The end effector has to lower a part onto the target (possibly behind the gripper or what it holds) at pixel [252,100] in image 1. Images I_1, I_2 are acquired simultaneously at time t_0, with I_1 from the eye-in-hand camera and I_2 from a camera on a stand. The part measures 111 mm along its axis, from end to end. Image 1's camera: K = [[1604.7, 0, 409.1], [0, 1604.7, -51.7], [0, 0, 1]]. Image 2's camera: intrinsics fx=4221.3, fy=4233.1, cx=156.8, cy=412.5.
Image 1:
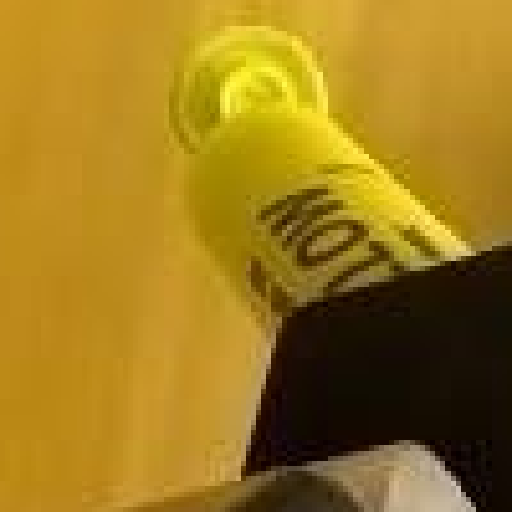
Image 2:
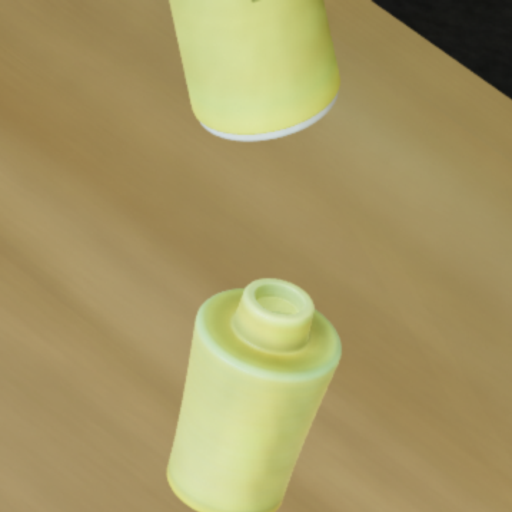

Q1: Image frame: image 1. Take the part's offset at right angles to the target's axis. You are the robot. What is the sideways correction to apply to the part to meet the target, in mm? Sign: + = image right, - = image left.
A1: +1.7 mm
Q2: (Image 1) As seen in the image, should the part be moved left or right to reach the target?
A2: Right
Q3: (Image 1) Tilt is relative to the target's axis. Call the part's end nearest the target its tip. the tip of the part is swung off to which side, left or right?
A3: left
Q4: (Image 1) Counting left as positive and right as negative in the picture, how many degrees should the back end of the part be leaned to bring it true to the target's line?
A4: 13°
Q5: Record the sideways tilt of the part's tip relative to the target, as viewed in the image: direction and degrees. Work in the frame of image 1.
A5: Left, 13°
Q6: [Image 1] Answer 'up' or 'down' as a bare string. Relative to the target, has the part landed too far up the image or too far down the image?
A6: down
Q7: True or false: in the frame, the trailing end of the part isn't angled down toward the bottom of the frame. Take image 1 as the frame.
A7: False
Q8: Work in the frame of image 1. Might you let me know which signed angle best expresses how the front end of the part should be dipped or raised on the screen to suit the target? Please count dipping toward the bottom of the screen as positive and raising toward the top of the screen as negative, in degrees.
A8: +20°
